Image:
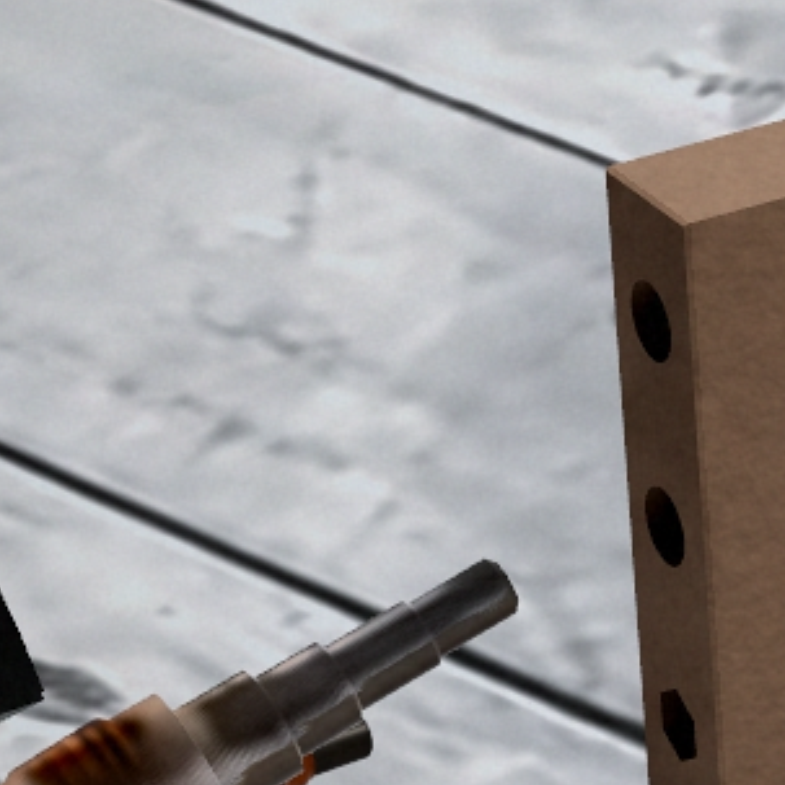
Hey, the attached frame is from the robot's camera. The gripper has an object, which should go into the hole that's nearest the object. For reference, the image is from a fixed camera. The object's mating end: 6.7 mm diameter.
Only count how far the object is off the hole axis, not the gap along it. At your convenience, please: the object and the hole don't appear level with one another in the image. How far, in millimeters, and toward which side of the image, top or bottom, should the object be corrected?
Toward the top, 1 mm
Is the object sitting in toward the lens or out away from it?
out
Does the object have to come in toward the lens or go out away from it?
in
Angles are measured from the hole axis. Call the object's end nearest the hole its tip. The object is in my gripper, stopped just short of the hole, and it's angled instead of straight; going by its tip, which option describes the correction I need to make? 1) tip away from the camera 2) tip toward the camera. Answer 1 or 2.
1
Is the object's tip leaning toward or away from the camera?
It's leaning toward the camera.
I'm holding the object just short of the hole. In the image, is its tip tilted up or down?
Up
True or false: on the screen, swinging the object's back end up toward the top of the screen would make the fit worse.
False
